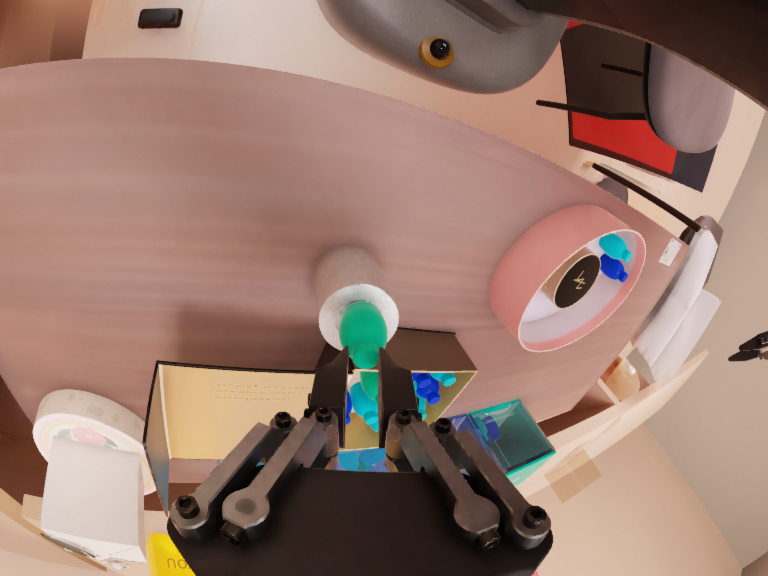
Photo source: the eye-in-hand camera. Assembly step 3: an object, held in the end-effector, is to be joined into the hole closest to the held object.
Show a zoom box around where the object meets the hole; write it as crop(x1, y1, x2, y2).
crop(310, 270, 410, 370)
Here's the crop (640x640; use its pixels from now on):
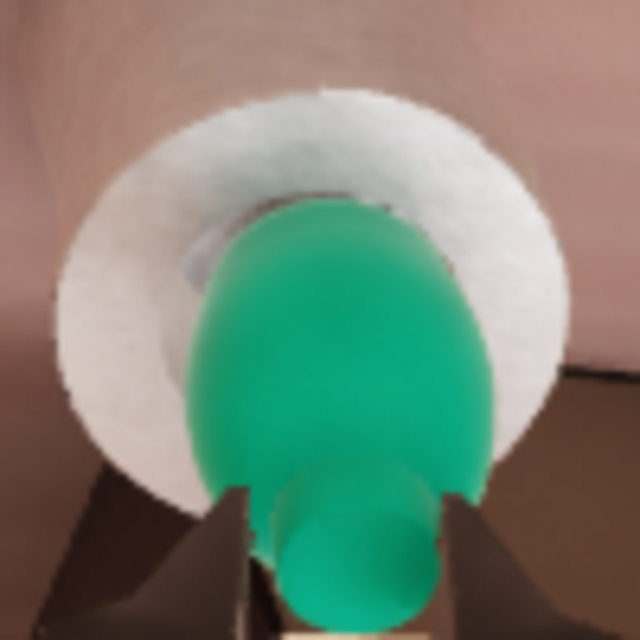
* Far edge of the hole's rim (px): (330, 454)

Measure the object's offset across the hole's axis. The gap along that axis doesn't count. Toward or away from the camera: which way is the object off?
Toward the camera

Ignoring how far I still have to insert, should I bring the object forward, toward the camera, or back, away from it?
I should bring it back.
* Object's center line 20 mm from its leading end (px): (342, 422)
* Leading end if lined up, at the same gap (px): (313, 330)
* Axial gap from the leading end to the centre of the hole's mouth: 0 mm
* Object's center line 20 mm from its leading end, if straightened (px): (346, 421)
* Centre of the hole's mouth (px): (312, 328)
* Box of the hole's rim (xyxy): [158, 192, 465, 456]
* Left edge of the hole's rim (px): (159, 349)
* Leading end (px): (329, 301)
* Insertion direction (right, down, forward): [-0.13, -0.43, 0.89]
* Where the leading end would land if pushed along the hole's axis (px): (329, 300)
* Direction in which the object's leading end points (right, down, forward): [-0.11, -0.44, 0.89]

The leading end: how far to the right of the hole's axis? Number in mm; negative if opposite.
2
